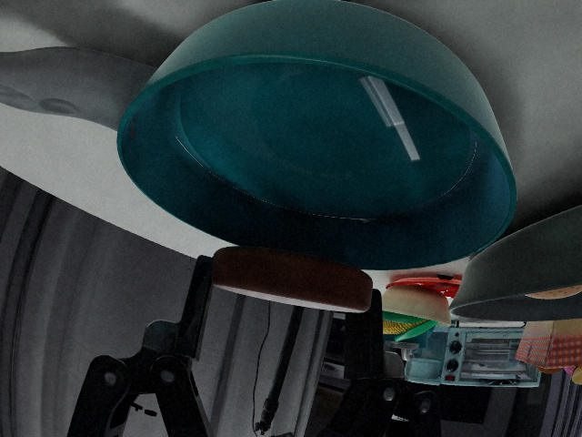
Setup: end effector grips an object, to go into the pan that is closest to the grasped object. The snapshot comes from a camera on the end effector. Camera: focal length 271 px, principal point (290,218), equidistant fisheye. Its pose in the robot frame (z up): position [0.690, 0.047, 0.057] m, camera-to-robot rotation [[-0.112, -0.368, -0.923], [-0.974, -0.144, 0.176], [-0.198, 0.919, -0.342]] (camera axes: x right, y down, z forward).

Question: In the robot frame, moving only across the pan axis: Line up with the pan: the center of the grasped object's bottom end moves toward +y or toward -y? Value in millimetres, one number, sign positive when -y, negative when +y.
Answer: 5.0
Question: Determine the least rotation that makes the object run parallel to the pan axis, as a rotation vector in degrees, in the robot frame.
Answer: [-1, 1, 0]
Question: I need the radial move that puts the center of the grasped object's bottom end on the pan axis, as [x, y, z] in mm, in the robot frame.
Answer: [32.1, -5.0, 0.0]
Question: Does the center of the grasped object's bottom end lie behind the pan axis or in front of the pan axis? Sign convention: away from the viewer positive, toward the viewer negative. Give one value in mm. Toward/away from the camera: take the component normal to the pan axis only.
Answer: 32.5
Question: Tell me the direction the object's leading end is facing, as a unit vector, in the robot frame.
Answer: [0.01, 0.02, -1.00]
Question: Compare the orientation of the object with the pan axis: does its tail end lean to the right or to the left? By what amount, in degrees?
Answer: right, 1.2°
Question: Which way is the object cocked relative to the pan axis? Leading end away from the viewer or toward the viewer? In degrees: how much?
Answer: toward, 0.5°
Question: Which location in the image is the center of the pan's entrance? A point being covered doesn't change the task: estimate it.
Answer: (305,223)
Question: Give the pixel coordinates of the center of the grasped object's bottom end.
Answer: (294,268)
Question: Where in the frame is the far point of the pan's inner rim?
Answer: (298,260)
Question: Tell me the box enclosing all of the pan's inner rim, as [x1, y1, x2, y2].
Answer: [121, 62, 509, 269]
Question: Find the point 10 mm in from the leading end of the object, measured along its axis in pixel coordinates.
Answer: (290,292)
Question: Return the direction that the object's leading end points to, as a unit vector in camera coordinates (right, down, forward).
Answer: [0.18, -0.93, 0.34]
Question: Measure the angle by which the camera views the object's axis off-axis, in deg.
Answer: 80.6°
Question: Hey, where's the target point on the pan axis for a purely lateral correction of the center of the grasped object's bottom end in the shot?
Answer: (300,249)
